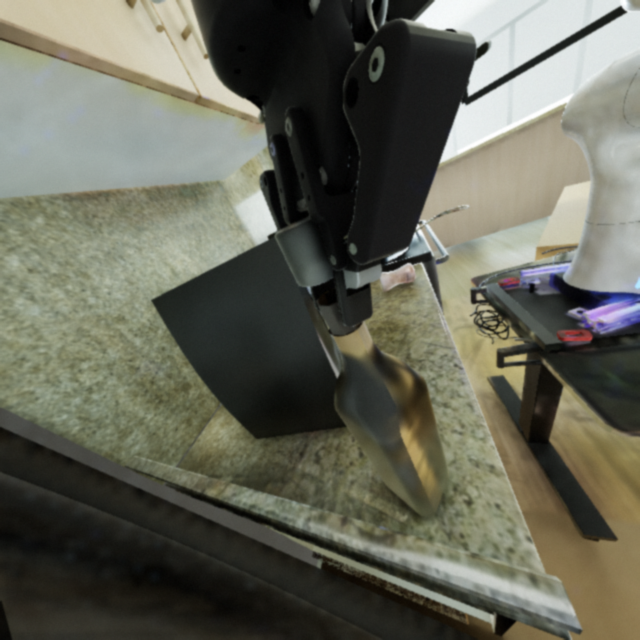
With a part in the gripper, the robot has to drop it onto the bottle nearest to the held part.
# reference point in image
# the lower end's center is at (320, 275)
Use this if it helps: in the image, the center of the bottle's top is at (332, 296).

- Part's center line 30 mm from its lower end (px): (300, 228)
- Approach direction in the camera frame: [0.42, 0.78, 0.47]
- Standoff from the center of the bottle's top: 17.0 mm
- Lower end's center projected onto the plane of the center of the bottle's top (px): (330, 297)
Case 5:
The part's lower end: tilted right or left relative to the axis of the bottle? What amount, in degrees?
Left, 2.7°
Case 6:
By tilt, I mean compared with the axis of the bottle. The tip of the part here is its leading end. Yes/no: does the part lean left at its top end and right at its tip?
no
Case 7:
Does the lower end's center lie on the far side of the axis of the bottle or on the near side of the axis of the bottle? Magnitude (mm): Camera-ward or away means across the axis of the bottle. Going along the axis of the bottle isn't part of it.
Near side, 0.7 mm
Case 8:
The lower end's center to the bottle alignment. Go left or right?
Right
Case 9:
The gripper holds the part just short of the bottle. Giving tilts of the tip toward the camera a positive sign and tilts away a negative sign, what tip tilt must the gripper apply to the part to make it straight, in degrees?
+2.6°
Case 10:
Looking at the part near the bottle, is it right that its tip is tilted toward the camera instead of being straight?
No
